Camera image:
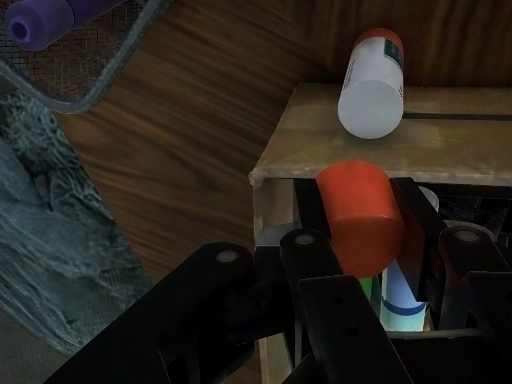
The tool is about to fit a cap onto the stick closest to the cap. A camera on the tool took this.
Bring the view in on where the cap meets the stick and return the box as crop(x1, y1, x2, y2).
crop(230, 20, 490, 280)
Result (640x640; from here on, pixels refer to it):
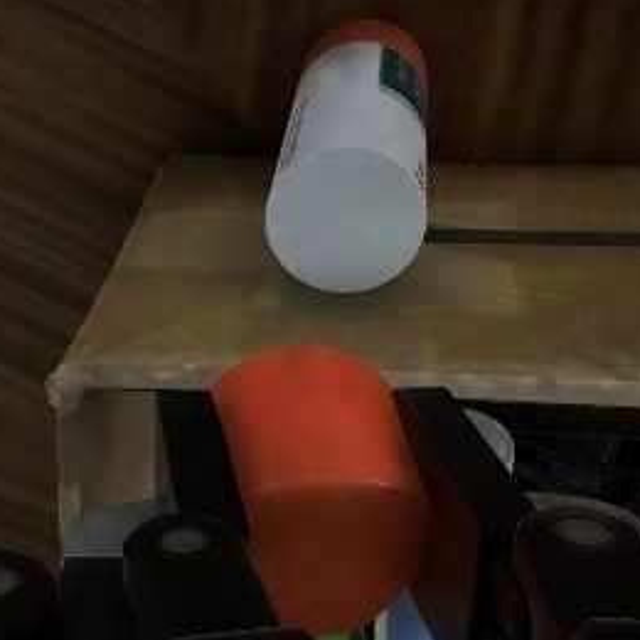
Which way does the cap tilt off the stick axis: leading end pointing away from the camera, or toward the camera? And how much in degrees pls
6° toward
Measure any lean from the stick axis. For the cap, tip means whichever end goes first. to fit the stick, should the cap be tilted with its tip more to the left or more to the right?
right
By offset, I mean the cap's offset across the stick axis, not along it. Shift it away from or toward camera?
Toward
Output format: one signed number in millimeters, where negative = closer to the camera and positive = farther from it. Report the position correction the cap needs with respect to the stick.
-6
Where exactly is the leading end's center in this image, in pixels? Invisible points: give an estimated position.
(293,431)
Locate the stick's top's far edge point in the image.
(333,293)
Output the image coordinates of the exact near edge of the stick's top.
(355,145)
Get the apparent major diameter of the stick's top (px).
162
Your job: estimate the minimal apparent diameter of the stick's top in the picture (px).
147
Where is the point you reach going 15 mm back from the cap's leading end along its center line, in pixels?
(309,507)
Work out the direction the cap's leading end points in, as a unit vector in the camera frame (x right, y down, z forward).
[0.01, -0.62, 0.79]
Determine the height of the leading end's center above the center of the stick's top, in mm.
58
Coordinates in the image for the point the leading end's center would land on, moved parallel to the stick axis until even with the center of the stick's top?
(322,255)
